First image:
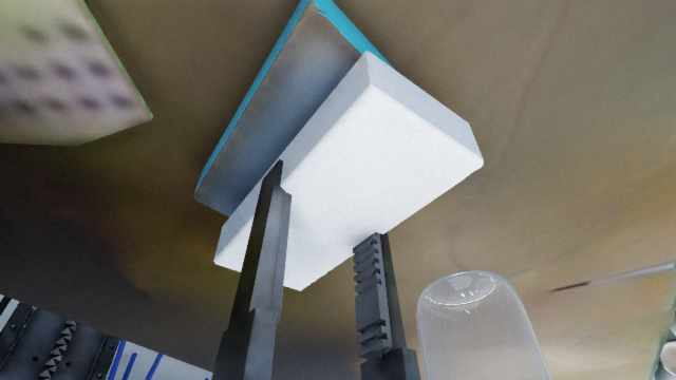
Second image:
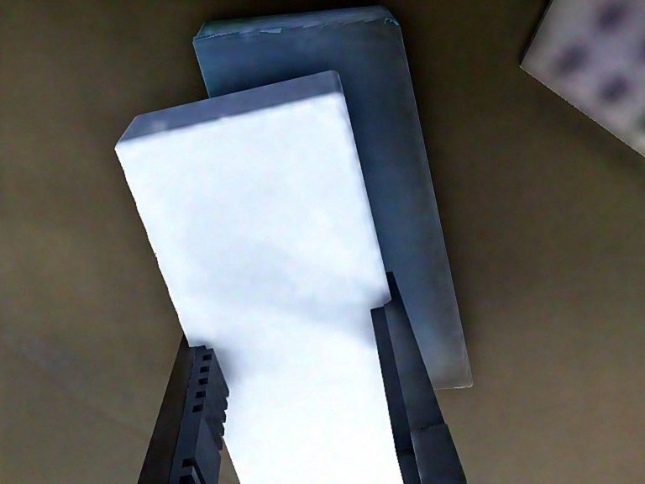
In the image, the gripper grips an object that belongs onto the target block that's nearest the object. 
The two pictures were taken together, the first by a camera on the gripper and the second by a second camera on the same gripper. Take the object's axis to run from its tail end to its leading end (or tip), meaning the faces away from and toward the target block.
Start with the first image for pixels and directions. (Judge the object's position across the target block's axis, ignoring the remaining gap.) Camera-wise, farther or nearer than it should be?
Farther
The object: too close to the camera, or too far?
Too far
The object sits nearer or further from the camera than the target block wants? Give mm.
Further, 1.8 mm.
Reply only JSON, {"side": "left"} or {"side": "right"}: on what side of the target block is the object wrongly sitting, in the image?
{"side": "right"}
